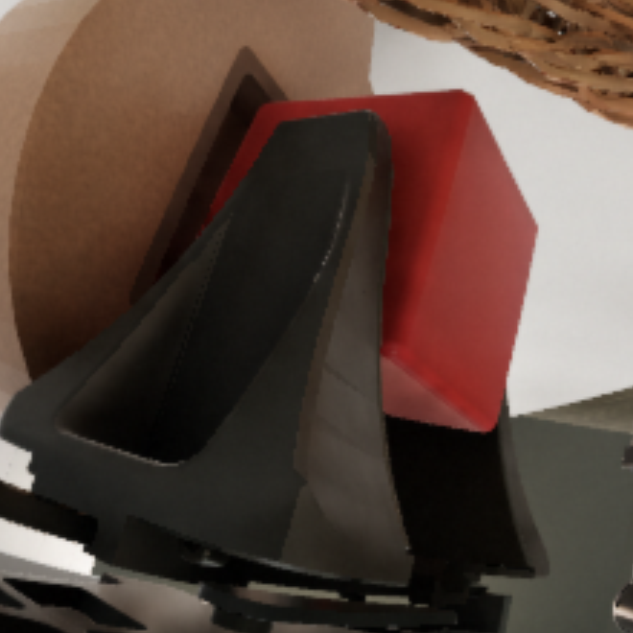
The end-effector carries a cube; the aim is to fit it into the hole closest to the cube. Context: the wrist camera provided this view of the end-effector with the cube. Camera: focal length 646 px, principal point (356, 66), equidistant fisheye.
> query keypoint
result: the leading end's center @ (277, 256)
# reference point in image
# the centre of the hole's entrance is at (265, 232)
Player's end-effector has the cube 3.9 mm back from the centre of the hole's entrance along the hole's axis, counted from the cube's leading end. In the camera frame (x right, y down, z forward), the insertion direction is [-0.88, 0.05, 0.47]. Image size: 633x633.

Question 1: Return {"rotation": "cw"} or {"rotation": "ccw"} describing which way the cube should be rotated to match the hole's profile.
{"rotation": "ccw"}
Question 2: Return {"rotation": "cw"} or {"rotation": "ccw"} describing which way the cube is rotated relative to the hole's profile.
{"rotation": "cw"}
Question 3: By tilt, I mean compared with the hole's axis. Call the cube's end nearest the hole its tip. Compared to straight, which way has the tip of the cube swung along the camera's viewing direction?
Away from the camera
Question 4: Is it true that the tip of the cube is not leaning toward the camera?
Yes
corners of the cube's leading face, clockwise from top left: (259, 99), (359, 219), (296, 394), (158, 304)
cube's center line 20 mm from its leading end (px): (353, 263)
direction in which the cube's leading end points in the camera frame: [-0.84, 0.09, 0.53]
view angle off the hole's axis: 54°
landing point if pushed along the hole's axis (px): (263, 254)
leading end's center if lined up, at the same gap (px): (279, 234)
